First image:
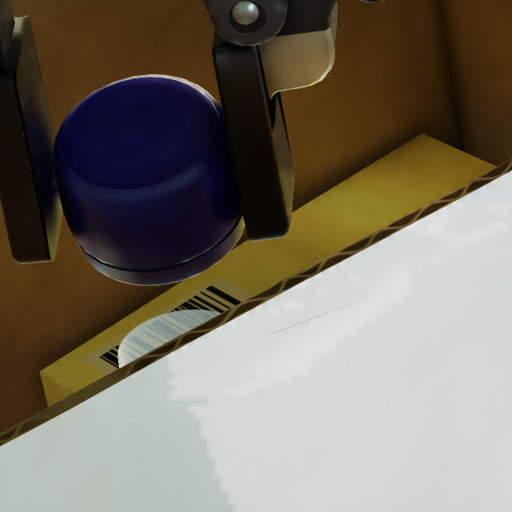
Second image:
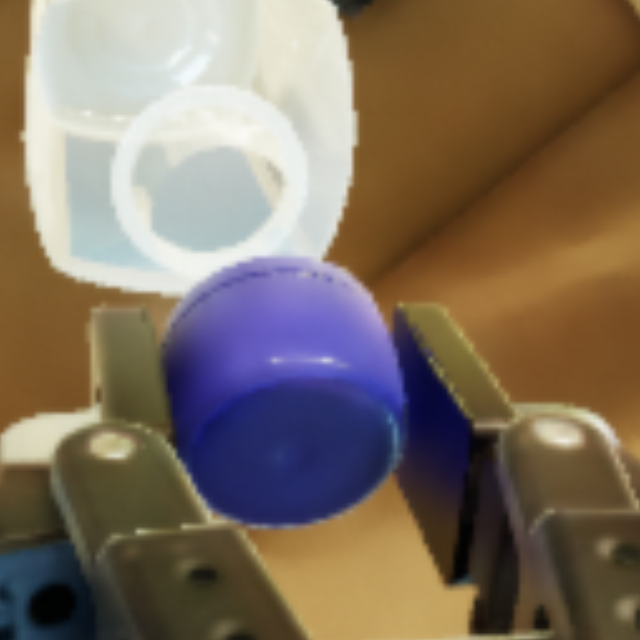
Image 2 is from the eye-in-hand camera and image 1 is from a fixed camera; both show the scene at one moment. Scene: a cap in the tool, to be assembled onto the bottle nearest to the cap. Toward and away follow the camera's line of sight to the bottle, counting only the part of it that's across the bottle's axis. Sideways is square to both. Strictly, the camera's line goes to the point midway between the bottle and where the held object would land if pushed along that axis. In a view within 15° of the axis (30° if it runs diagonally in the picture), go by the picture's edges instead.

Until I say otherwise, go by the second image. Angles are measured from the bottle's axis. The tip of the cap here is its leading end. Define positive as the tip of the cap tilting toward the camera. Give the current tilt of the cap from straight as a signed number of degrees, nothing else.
14
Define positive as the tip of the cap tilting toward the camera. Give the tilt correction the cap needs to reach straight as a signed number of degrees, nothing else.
-14
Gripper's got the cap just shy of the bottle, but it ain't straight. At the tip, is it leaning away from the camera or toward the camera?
Toward
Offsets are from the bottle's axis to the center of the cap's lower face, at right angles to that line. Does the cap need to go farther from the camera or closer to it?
Closer to the camera, by 7.7 mm.
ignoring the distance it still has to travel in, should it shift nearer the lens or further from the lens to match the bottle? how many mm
nearer the lens, 7.7 mm
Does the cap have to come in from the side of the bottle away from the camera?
Yes
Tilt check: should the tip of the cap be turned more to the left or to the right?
left
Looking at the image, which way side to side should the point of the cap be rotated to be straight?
Left
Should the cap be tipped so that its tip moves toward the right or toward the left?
Its tip should move toward the left.
